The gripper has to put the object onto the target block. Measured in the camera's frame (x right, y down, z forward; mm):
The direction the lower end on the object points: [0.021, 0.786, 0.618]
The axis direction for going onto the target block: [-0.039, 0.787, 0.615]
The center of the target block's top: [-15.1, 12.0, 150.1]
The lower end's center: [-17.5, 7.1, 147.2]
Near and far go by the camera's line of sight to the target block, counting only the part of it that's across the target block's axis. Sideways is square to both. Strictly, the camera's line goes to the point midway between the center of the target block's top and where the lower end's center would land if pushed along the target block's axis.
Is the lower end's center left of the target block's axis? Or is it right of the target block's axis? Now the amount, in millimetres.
2.6 mm left

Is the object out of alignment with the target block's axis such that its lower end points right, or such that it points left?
right

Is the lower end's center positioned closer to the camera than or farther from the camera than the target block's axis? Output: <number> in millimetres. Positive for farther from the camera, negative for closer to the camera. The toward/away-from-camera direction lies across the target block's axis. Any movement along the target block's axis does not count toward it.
1.0
